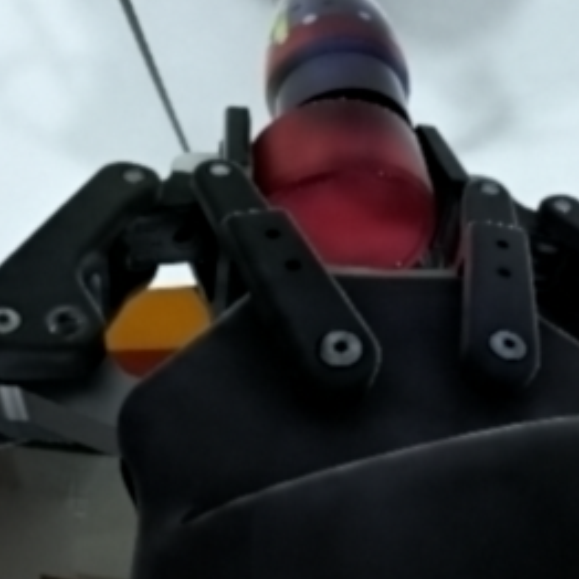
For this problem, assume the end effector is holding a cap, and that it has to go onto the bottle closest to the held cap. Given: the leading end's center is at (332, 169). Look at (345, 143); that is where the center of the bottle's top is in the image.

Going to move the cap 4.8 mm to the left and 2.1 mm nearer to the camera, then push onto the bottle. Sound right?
Not yet. That move goes the wrong way. Swing the cap's back end 3° further from the camera, pivoting on its leading end. Shift the cap 4.8 mm to the right and 2.1 mm nearer to the camera. Then push it straight on.
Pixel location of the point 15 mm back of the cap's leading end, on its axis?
(336, 206)
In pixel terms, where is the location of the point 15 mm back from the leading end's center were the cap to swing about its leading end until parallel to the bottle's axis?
(336, 208)
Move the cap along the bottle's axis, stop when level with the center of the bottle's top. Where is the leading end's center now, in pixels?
(330, 150)
